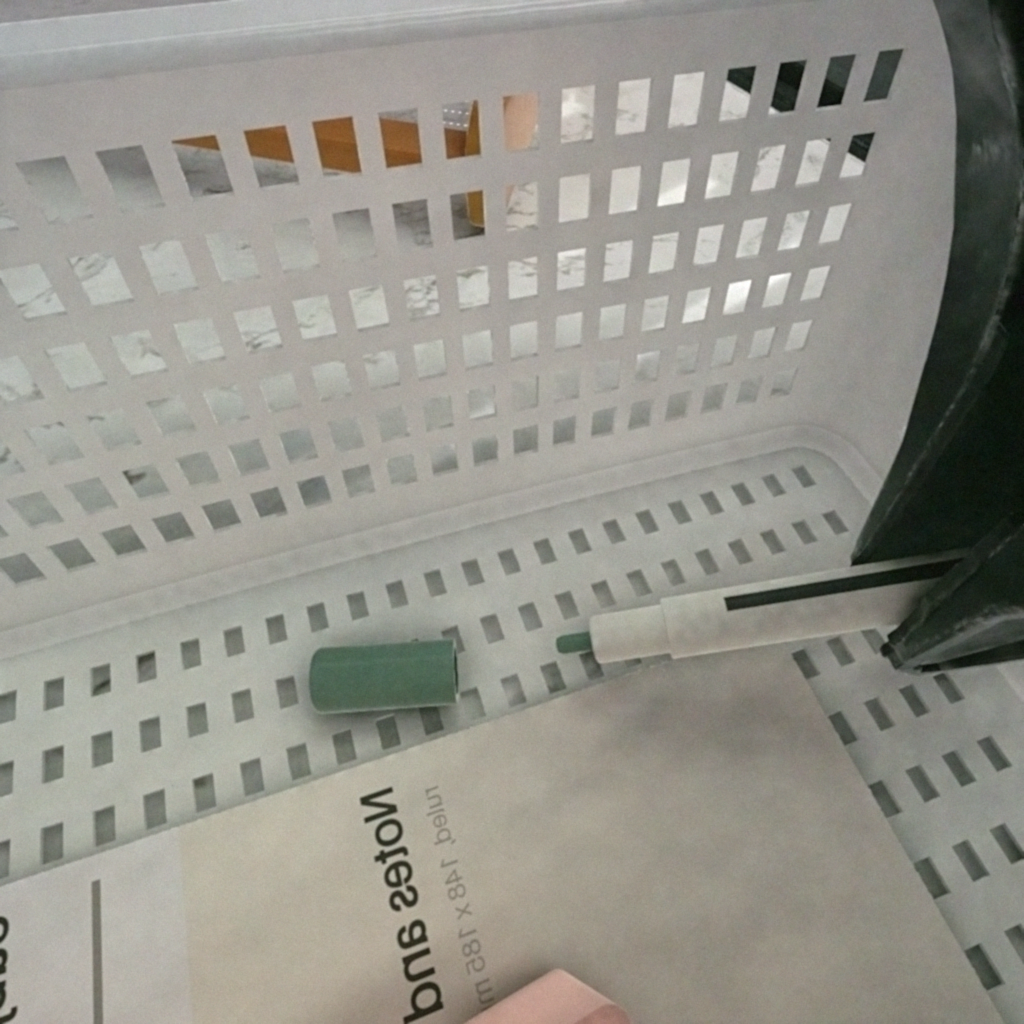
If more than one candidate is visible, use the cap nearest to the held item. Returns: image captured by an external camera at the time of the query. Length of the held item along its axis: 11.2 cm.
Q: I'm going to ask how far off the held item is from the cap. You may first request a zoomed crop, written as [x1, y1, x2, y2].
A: [420, 470, 790, 840]
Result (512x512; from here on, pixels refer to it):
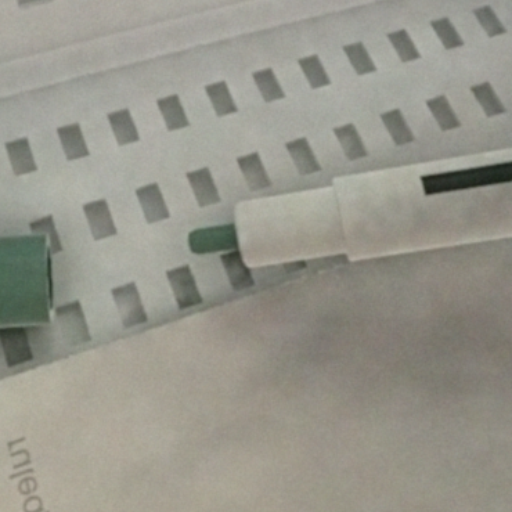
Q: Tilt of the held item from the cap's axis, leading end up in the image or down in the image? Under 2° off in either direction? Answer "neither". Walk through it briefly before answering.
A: Leading end at (187, 243)
30 mm back along its center line: (388, 211)
If it were straight, that would be at (382, 230)
The difference has a component of 16.9 px up in the image
At about 6.82 px/mm, that's 16.9 / 6.82 = 2.5 mm
Its rear end leans asin(2.5 / 30) = 5° that way, so its leading end points down in the image
Answer: Down
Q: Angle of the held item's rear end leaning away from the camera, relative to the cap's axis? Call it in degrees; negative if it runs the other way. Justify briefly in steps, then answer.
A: If it were straight, the held item would be seen about 95° from end-on
It's seen about 81° from end-on
Its rear end leans 95 - 81 = 14° closer to the camera, so its leading end points farther from the camera
Answer: -14
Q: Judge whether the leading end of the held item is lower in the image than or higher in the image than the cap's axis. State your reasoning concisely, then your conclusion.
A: Leading end at (187, 243), cap at (49, 277)
Gap along the axis ≈ 21.5 mm
Pushed straight in, it lands at (46, 253)
Its miss has a component of 24.4 px up in the image
Scale that way ≈ 6.67 px/mm
Offset = 24.4 / 6.67 = 3.7 mm
Answer: Higher
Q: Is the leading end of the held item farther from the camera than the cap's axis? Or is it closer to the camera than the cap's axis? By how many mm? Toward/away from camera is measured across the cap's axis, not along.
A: Can't tell exactly from this view: probably between 11.0 mm closer and 3.0 mm farther. I'd look again from closer, or from another side.
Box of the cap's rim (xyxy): [46, 244, 52, 311]
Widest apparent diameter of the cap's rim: 67 px
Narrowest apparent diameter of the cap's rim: 4 px
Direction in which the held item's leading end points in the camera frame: [-0.96, 0.19, 0.18]
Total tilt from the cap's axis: 14°
